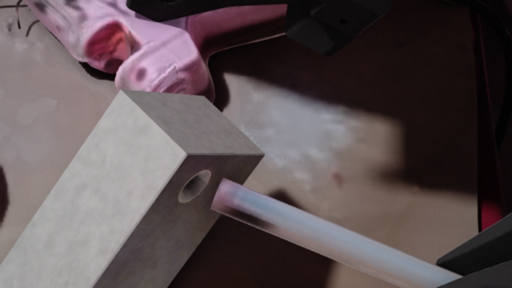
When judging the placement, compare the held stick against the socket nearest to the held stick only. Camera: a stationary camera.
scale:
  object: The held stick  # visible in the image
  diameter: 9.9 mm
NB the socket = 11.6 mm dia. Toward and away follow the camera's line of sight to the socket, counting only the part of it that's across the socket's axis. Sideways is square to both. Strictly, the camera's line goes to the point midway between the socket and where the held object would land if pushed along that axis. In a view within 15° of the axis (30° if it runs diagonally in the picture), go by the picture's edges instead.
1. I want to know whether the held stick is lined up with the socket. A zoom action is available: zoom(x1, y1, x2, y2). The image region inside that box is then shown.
zoom(130, 108, 310, 288)
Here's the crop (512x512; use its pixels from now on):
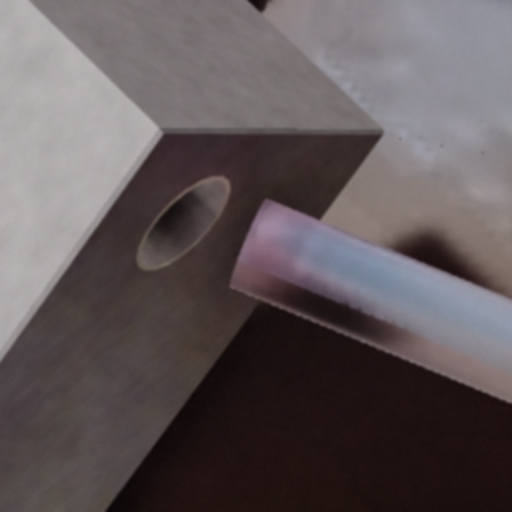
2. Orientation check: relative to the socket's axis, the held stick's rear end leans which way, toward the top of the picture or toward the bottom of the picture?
Up
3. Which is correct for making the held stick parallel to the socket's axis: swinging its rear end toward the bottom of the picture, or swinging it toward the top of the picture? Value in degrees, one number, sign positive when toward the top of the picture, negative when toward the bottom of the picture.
-22
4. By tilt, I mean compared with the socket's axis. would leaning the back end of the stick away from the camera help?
no
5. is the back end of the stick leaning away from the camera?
yes
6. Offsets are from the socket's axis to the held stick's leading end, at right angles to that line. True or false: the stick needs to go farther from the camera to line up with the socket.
False
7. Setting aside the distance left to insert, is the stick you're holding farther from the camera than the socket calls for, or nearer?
Farther
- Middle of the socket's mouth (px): (183, 223)
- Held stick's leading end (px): (248, 242)
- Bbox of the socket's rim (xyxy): [141, 180, 225, 266]
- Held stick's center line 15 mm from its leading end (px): (381, 297)
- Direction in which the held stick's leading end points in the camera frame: [-0.92, -0.38, 0.07]
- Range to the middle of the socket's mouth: 39.7 cm
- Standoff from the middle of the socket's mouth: 5.0 mm
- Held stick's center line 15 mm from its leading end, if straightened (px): (345, 338)
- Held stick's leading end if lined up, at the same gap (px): (216, 255)
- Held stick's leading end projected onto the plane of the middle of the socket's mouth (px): (216, 211)
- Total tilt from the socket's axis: 27 degrees
